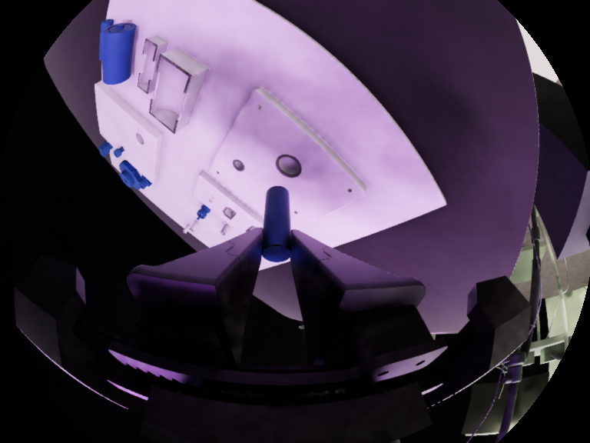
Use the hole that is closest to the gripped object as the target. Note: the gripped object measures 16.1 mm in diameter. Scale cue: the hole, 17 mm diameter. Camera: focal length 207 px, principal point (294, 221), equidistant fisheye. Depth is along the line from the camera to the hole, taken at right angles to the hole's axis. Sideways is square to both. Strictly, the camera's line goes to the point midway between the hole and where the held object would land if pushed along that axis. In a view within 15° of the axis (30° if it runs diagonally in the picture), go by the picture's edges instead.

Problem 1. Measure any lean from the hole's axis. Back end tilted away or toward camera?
toward

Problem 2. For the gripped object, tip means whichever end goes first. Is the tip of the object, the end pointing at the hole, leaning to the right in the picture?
No

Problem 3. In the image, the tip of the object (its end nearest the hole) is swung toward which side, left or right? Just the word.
left

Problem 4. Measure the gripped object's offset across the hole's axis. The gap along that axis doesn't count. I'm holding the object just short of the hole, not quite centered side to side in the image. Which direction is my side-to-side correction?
Leftward.

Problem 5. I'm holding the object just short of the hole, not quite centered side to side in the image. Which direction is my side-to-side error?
Rightward.

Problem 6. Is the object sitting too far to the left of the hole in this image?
No
